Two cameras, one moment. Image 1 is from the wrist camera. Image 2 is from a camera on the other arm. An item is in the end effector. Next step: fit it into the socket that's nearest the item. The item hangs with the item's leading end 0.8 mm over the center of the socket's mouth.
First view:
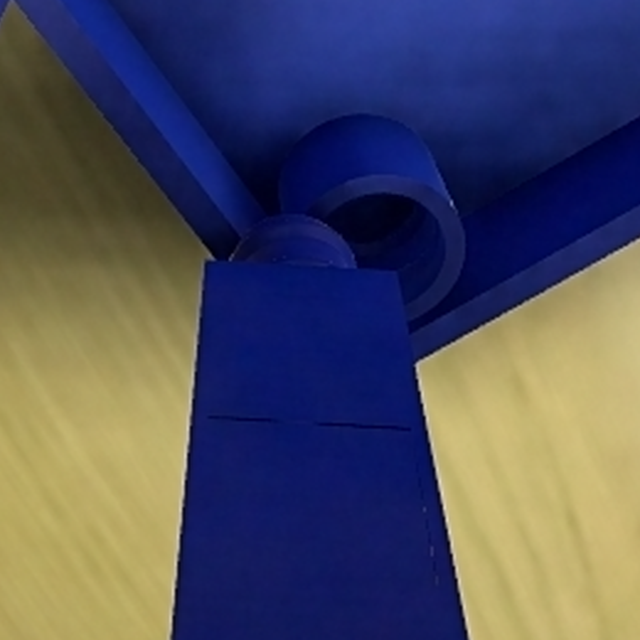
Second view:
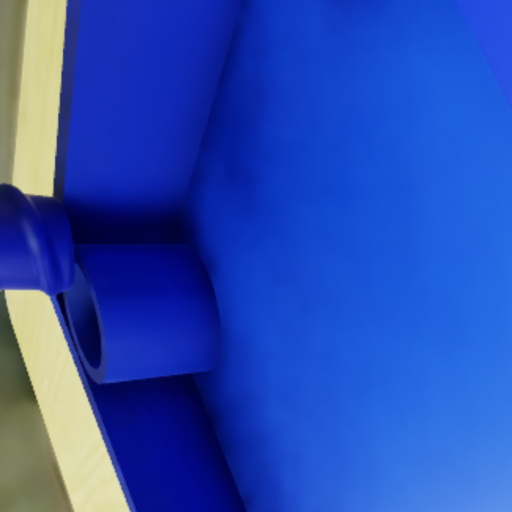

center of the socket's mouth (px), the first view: (377, 253)
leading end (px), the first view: (290, 262)
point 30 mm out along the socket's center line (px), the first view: (408, 356)
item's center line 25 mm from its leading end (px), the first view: (294, 346)
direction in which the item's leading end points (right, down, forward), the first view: [0.01, -0.36, 0.93]
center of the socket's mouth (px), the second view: (83, 316)
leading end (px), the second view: (62, 245)
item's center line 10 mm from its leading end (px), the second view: (8, 242)
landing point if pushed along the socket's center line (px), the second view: (66, 245)
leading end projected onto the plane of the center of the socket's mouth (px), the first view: (290, 259)

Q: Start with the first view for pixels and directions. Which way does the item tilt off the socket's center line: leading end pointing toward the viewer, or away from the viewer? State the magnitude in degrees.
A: away, 1 degree

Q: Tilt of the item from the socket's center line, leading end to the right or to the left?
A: right
